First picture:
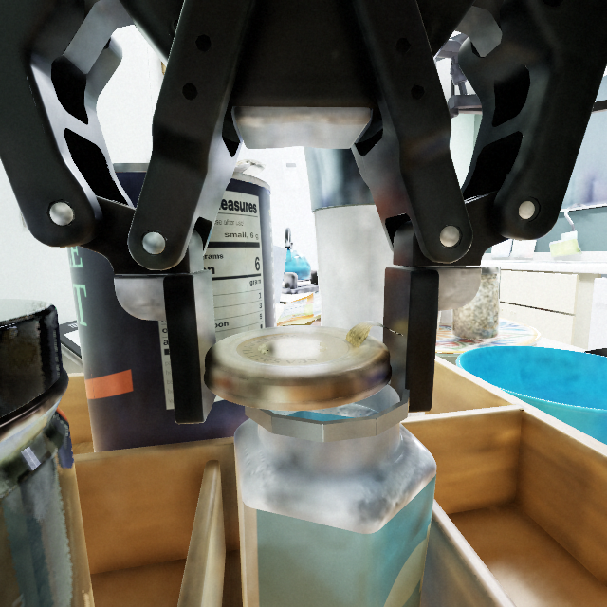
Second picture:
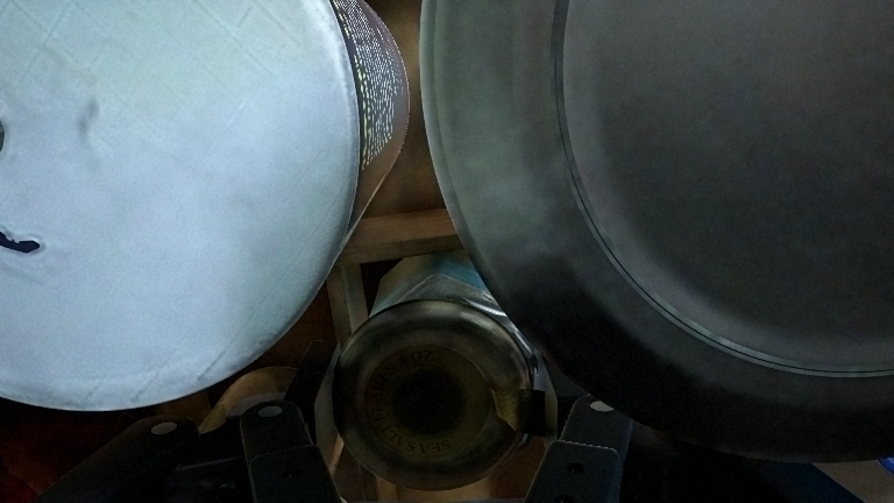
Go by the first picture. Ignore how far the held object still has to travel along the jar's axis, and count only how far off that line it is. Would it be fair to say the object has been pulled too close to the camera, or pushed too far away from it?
pushed
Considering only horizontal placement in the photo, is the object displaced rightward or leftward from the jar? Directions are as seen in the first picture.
It's displaced leftward.
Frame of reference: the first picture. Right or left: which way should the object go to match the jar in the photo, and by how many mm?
Right, 7.4 mm
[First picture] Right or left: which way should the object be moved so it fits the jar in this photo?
right
